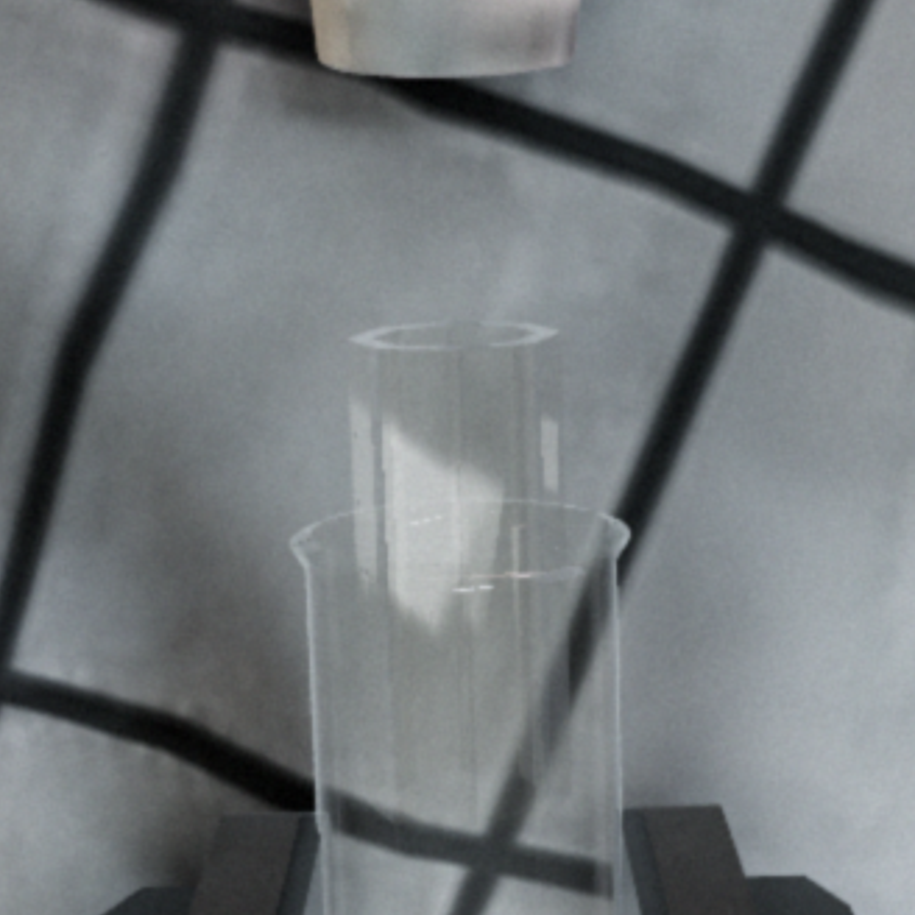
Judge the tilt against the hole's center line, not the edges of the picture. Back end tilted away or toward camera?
toward
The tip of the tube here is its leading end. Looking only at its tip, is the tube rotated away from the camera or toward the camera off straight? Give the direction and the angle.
Away from the camera, 6°
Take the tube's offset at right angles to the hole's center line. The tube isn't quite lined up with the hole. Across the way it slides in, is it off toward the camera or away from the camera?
away
